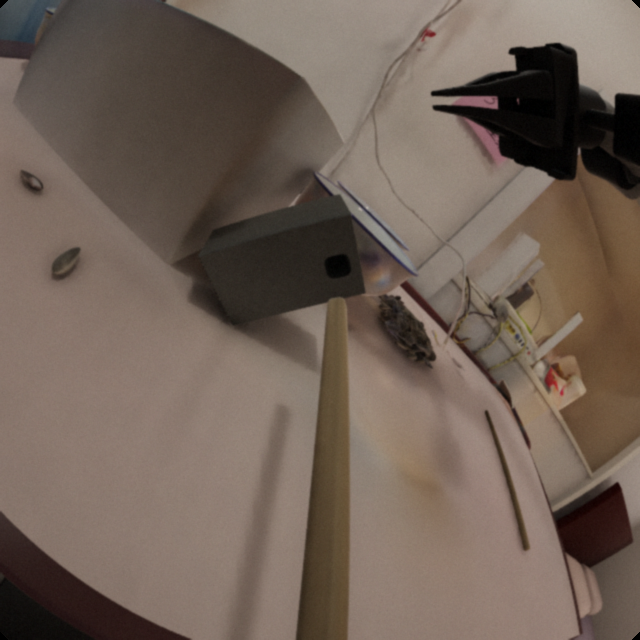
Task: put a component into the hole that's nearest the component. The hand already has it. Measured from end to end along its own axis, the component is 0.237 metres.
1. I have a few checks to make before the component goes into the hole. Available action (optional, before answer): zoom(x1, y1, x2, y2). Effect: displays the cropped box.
zoom(240, 230, 380, 370)
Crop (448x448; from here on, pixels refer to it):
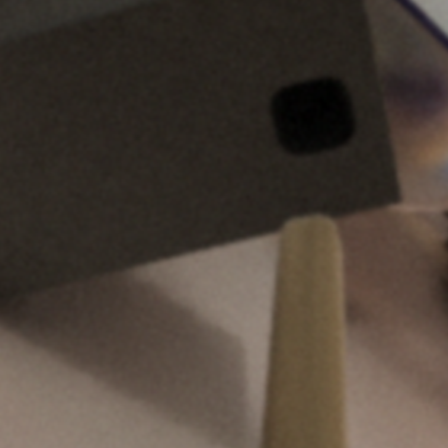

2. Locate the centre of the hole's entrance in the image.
(313, 117)

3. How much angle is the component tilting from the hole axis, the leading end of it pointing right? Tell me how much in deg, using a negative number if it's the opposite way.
6

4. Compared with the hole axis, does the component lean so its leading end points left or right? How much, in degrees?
right, 6°

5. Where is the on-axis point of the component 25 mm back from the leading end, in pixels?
(307, 359)

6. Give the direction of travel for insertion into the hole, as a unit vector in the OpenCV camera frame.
[-0.08, -0.62, 0.78]

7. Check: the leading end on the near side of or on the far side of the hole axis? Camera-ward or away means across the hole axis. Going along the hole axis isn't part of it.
near side

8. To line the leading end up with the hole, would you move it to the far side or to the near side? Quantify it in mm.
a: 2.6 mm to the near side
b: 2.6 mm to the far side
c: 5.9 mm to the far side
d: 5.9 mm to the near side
b

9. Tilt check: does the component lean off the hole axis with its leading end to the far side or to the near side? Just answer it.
far side

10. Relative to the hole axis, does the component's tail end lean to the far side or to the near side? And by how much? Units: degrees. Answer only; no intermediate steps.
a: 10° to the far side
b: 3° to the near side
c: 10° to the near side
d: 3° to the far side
c

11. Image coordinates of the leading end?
(310, 238)

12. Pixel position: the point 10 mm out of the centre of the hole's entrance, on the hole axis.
(323, 151)

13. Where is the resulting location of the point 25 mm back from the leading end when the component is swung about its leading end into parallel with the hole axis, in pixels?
(343, 387)

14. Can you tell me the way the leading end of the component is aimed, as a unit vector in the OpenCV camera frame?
[0.06, -0.50, 0.86]

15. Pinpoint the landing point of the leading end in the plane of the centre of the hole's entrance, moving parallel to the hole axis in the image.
(281, 109)

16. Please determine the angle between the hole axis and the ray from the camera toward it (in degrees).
29°

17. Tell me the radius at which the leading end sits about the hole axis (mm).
4.8 mm
